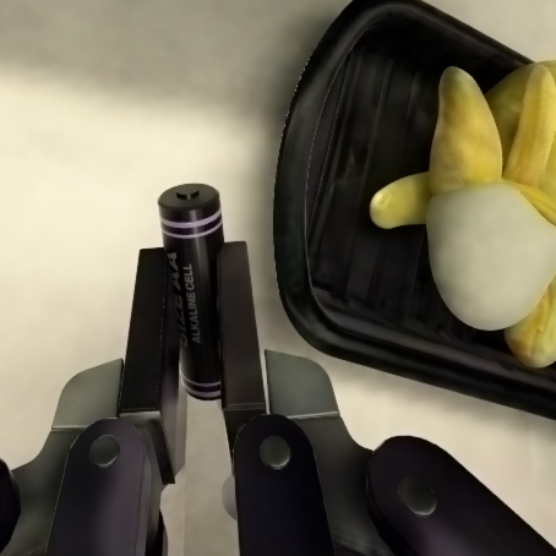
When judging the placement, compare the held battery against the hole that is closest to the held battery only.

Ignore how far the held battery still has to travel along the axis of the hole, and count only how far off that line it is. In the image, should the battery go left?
No

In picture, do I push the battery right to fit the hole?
Yes

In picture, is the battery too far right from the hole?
No

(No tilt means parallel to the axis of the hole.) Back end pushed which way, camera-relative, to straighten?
Away from the camera.

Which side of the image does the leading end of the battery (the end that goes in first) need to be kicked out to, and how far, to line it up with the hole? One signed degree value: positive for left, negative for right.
3°

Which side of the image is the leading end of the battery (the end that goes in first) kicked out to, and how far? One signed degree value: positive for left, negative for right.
-3°
